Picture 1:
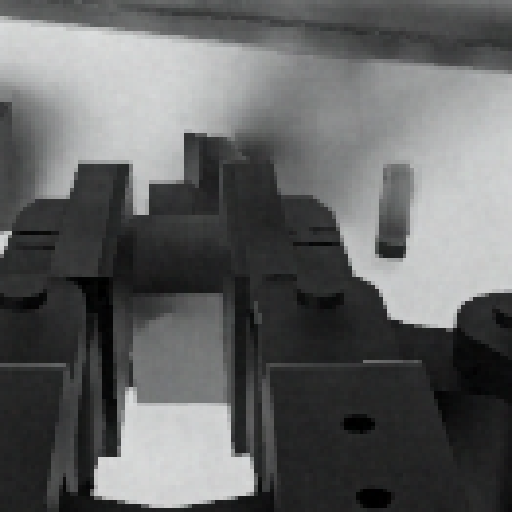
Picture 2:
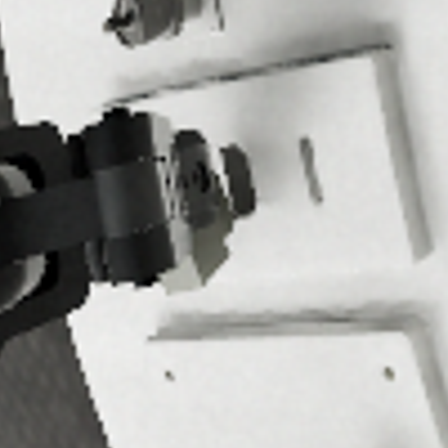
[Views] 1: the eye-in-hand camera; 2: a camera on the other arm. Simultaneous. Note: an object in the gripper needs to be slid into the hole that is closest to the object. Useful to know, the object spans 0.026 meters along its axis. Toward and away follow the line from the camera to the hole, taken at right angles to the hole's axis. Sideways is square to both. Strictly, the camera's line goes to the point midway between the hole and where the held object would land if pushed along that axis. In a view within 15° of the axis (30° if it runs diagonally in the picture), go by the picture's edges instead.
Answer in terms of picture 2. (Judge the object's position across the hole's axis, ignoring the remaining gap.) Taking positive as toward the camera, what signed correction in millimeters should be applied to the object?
+4.7 mm

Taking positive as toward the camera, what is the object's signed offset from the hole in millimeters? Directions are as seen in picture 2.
-4.7 mm

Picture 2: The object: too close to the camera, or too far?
Too far

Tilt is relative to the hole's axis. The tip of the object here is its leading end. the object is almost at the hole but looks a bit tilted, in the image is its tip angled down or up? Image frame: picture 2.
its tip is angled up.

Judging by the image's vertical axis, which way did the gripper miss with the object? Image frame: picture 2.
Down

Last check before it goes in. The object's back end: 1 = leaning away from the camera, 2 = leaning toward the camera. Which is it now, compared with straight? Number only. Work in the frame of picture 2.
2
